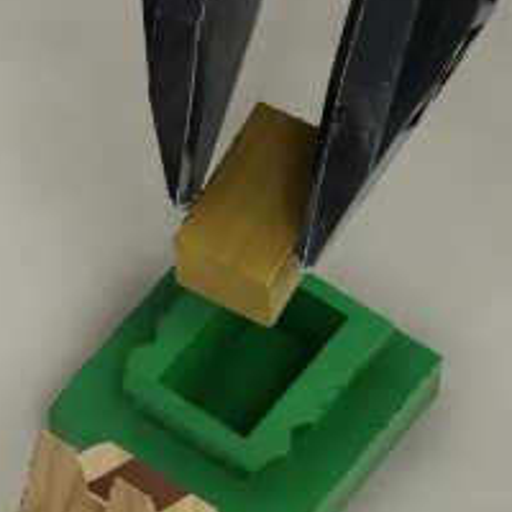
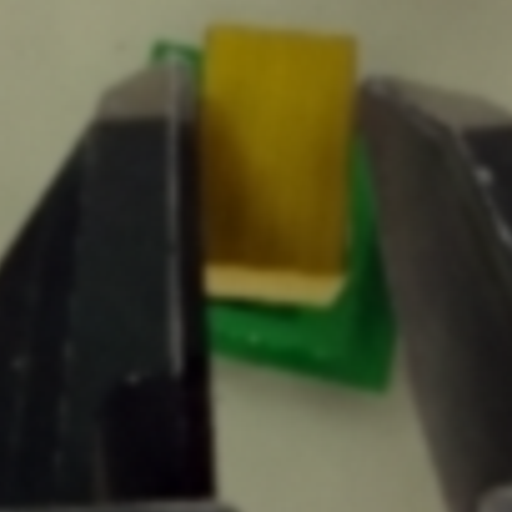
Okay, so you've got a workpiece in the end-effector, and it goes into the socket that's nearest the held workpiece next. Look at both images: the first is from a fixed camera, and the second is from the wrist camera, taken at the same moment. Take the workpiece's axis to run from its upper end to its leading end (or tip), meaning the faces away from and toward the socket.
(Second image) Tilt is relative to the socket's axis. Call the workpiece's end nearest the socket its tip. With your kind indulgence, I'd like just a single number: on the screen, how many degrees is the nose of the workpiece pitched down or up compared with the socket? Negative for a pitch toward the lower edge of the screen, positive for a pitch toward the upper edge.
-7.5°
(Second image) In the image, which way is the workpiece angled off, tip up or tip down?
Tip down
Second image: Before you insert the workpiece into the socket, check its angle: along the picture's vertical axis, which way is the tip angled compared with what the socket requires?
Down
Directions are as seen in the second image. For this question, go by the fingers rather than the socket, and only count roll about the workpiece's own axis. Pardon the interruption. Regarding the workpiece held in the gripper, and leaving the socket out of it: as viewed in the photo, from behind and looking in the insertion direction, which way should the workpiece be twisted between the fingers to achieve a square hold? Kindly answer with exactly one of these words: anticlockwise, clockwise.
anticlockwise
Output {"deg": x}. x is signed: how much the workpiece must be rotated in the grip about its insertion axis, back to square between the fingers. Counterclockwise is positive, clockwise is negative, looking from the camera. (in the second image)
{"deg": 8.0}
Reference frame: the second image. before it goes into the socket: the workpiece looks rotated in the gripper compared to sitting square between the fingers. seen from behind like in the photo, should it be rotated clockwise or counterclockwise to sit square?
counterclockwise
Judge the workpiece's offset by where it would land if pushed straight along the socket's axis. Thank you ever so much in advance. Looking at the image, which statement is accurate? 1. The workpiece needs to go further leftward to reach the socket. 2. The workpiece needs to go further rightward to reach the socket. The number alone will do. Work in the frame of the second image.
2
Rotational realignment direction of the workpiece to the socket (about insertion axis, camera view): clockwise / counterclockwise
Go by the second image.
clockwise
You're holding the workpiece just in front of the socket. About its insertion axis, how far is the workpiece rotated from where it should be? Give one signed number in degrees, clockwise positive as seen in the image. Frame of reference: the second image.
-7.1°
